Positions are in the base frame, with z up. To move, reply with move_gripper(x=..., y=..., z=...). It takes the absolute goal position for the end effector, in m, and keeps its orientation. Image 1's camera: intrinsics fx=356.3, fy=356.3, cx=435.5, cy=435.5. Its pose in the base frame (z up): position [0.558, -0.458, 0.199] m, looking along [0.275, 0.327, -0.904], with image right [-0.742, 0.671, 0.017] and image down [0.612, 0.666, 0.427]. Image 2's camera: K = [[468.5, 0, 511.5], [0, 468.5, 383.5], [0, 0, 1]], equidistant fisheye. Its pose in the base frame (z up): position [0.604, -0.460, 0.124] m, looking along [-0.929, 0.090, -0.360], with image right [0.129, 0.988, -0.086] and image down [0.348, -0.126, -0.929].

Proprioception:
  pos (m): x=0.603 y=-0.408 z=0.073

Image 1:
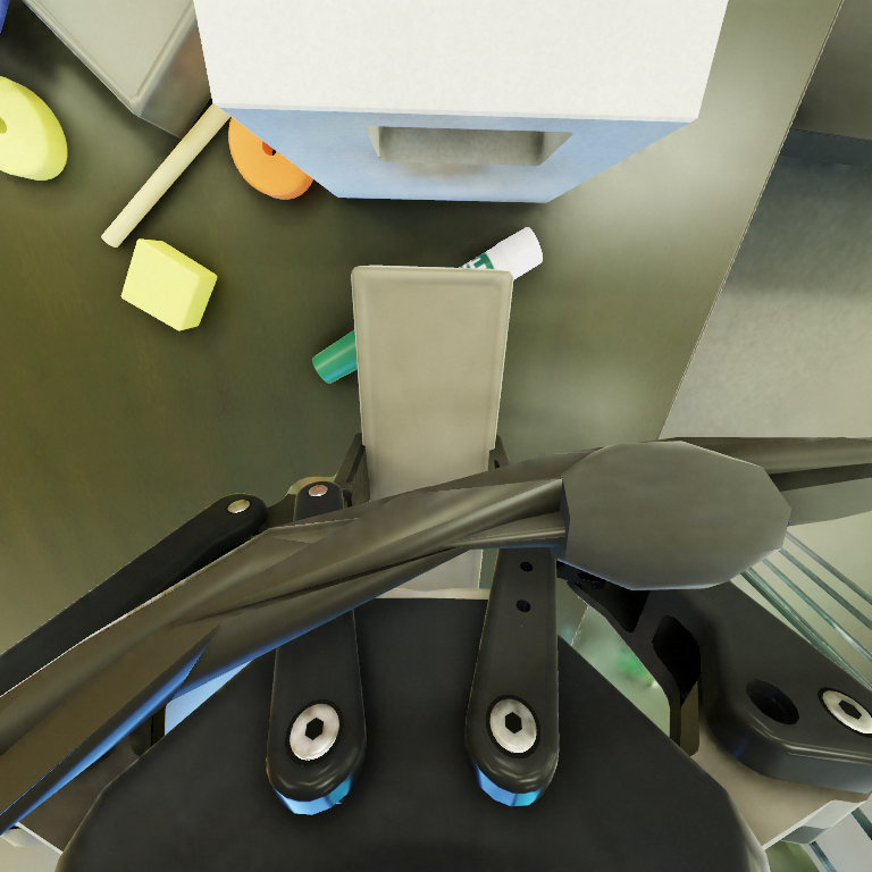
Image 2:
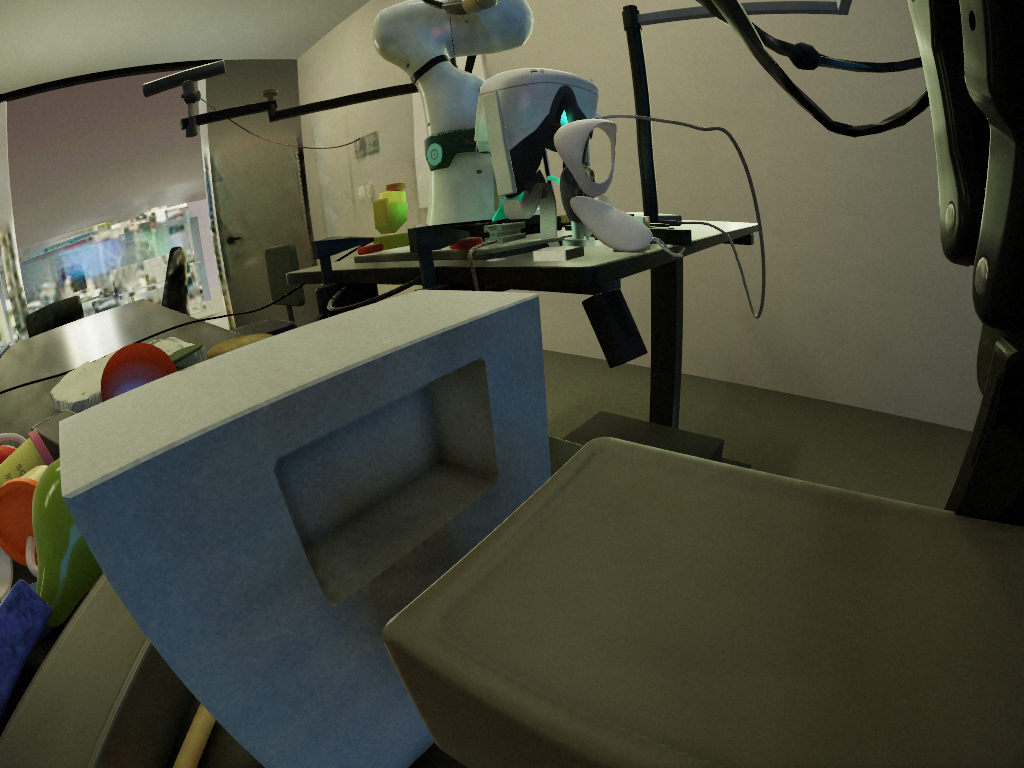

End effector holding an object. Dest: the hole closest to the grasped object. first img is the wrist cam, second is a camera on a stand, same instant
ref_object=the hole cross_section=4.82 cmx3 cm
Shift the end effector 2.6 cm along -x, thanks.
move_gripper(x=0.577, y=-0.408, z=0.073)
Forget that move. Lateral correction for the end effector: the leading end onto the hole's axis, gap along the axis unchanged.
move_gripper(x=0.597, y=-0.403, z=0.078)
